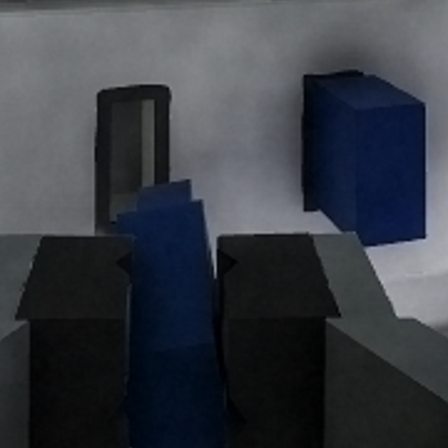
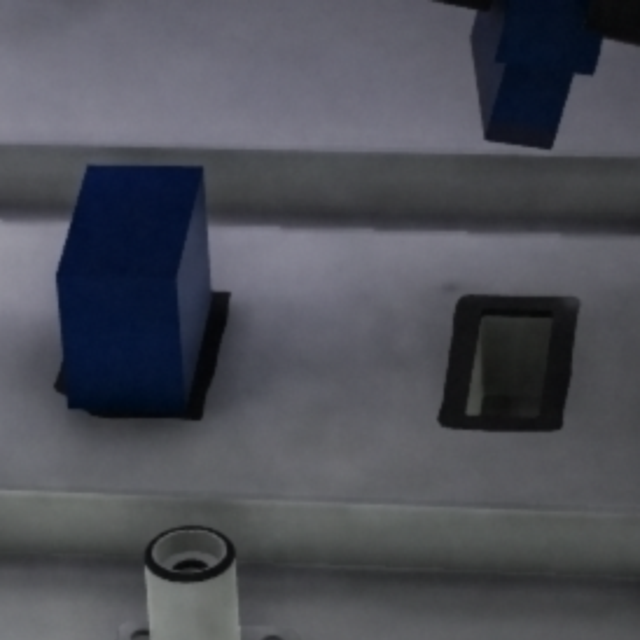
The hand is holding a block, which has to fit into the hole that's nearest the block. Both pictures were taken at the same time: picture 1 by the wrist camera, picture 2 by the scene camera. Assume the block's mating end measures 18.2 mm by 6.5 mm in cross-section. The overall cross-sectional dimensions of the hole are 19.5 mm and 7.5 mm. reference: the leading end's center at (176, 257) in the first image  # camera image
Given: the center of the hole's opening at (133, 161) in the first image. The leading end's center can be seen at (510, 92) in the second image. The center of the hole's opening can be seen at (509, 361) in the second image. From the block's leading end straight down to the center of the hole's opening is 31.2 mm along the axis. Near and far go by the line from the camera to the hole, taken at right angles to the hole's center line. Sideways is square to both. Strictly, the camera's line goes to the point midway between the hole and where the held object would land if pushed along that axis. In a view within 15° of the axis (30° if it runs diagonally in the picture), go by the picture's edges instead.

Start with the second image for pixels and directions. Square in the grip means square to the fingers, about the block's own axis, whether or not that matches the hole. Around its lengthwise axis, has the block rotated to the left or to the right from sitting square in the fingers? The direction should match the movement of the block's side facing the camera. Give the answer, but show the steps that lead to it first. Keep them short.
Across its leading end, its midline runs from (477, 87) to (543, 97)
Square in the fingers, that would run from (477, 84) to (543, 100)
So it's rolled about 10° to the right
So: Right

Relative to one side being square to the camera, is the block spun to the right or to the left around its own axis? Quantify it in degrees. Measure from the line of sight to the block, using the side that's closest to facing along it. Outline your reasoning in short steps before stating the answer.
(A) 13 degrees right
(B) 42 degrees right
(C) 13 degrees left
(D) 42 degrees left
Across its leading end, its midline runs from (477, 87) to (543, 97)
Square to the camera, that would run from (477, 83) to (543, 101)
So it's rolled about 13° to the right
So: A

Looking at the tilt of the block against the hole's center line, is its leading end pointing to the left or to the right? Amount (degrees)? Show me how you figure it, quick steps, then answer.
Leading end at (510, 92)
10 mm back along its center line: (535, 4)
If it were straight, that would be at (508, 0)
The difference has a component of 26.3 px to the right
At about 10.7 px/mm, that's 26.3 / 10.7 = 2.5 mm
Its rear end leans asin(2.5 / 10) = 14° that way, so its leading end points to the left
So: Left, 14 degrees

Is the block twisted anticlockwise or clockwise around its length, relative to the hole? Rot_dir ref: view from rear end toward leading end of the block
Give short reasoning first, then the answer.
Across its leading end, its midline runs from (477, 87) to (543, 97)
Matched to the hole, that would run from (477, 84) to (543, 100)
So it's rolled about 10° anticlockwise
So: Anticlockwise
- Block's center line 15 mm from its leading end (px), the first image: (175, 331)
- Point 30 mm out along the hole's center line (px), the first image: (178, 253)
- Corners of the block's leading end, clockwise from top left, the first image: (138, 187), (190, 179), (215, 328), (162, 337)
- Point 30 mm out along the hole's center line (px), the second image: (505, 102)
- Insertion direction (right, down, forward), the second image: [0.09, 0.82, 0.57]
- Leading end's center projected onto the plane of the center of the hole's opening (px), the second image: (514, 362)
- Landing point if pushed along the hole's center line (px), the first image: (130, 160)
